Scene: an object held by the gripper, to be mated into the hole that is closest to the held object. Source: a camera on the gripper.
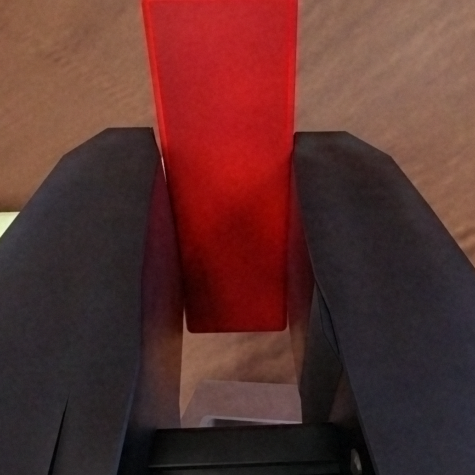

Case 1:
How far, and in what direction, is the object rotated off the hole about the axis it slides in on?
11 degrees counterclockwise
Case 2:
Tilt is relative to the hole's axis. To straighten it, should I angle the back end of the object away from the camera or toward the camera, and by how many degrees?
Away from the camera, 15 degrees
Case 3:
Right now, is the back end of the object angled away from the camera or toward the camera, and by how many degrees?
Toward the camera, 15 degrees
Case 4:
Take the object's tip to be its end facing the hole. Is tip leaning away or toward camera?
away
